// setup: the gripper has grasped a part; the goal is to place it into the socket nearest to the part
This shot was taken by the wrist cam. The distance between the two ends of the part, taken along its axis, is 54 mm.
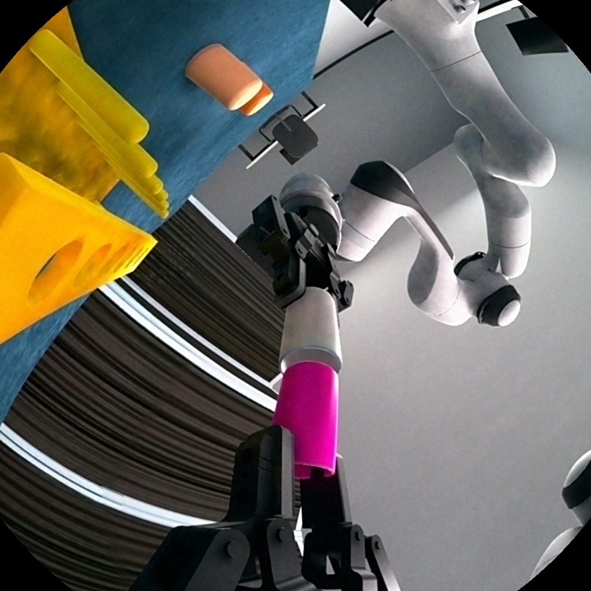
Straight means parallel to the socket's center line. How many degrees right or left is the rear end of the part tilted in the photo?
4° left.
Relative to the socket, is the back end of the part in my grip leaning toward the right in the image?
No
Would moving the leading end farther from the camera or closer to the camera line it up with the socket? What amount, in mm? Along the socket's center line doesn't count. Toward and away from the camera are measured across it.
Farther, 2 mm
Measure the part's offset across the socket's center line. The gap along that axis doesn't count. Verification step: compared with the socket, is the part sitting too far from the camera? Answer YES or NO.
NO
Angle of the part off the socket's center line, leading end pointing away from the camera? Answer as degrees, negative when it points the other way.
0
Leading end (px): (310, 374)
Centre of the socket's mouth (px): (310, 367)
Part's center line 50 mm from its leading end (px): (302, 463)
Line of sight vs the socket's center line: 53°
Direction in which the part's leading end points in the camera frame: [0.11, -0.60, 0.79]
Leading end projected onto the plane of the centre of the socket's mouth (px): (310, 366)
